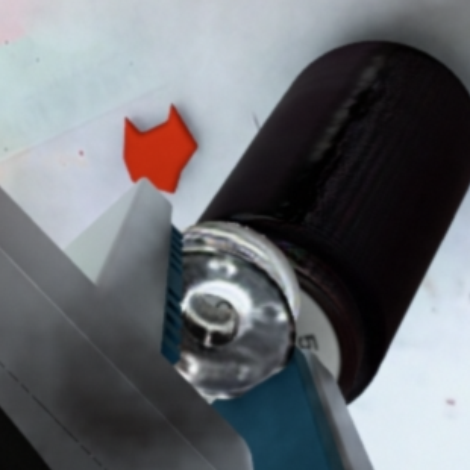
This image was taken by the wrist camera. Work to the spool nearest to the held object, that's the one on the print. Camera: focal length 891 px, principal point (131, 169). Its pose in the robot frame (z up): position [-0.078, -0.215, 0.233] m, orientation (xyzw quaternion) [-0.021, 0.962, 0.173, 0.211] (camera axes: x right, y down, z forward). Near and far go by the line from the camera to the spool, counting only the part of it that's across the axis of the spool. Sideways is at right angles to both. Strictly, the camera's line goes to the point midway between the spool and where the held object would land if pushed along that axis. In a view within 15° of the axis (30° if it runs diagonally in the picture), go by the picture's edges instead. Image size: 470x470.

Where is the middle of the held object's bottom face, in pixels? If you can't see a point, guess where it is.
(223, 289)
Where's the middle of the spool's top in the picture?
(252, 347)
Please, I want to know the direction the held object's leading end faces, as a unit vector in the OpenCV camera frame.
[0.28, -0.38, 0.88]
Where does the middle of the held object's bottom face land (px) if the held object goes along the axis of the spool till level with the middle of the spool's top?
(250, 253)
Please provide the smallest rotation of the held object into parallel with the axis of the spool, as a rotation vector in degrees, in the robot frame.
[2, 8, 0]
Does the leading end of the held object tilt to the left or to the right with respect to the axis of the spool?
Left
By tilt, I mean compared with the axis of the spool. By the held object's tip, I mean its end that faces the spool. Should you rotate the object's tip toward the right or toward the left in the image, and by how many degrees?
Toward the right, 8°
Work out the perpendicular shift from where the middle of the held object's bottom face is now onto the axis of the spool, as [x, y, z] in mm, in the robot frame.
[-0.5, 16.0, 0.0]
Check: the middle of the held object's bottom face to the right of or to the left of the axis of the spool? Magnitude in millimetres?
8.0 mm left
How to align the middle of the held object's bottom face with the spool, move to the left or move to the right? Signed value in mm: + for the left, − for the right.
-8.0
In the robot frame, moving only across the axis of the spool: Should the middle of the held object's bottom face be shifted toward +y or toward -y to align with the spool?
+y
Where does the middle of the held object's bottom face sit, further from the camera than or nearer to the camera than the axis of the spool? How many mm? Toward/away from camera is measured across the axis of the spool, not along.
13.8 mm nearer
